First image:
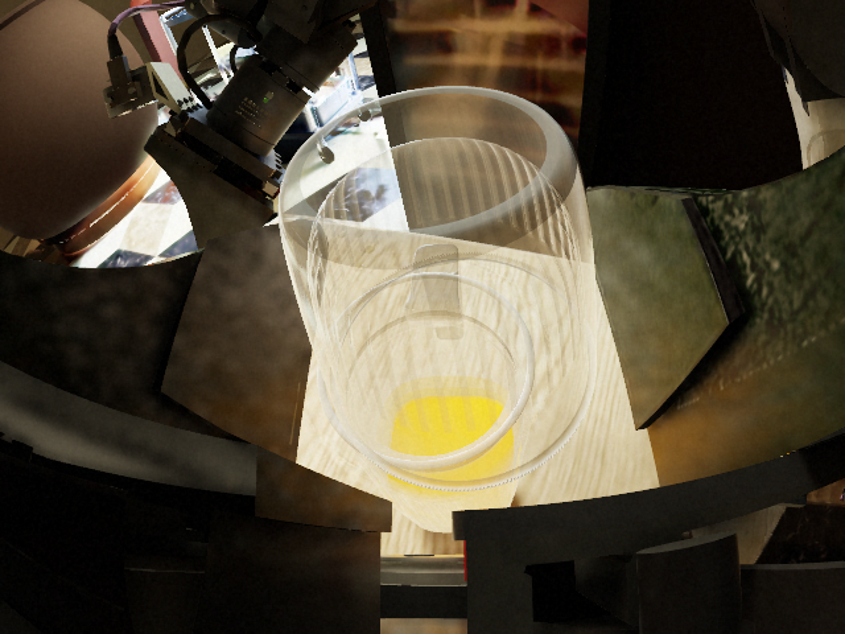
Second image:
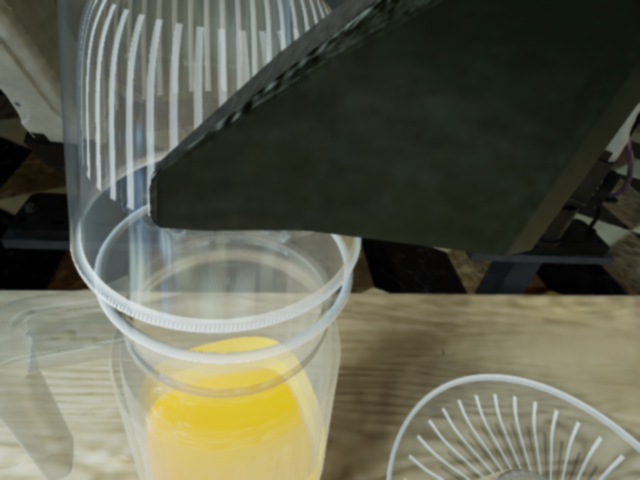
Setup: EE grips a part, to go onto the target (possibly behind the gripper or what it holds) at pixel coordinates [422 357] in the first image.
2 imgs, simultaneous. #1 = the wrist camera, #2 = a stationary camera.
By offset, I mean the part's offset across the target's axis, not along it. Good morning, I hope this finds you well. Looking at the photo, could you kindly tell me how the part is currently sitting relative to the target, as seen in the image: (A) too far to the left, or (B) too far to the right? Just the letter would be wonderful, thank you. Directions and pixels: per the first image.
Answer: B
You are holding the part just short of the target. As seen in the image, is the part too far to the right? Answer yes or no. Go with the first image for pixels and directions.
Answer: Yes
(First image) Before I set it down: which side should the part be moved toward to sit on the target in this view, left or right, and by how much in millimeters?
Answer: Left, 12.5 millimeters
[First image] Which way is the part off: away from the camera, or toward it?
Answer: toward
